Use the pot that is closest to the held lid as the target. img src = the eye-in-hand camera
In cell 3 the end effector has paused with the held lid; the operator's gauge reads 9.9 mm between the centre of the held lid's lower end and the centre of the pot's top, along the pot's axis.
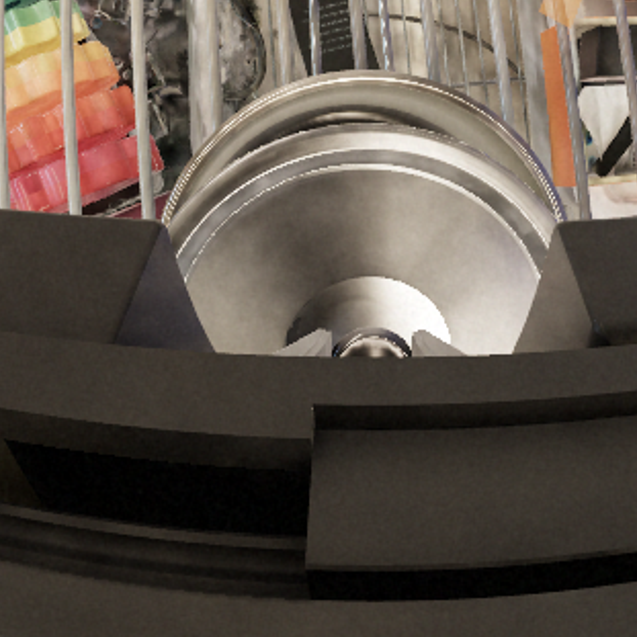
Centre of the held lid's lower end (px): (365, 350)
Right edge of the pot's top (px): (577, 274)
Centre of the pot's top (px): (372, 284)
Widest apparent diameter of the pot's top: 428 px
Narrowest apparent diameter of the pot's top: 414 px
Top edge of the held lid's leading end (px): (367, 157)
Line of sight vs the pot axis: 11.3°
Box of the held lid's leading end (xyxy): [166, 157, 553, 517]
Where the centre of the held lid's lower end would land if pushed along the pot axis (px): (359, 341)
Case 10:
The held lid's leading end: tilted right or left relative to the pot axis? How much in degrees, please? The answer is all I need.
1.8° right
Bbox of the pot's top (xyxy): [151, 69, 575, 486]
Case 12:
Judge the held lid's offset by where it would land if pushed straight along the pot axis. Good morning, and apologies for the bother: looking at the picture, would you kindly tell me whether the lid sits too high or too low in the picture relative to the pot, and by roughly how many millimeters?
Too low, by 13.3 mm
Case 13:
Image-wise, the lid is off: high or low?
Low
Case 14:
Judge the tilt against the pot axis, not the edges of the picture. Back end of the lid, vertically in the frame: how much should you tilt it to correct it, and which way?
6.3°, up
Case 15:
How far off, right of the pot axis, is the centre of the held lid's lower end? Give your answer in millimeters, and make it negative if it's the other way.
-3.0
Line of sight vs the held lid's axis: 19.4°
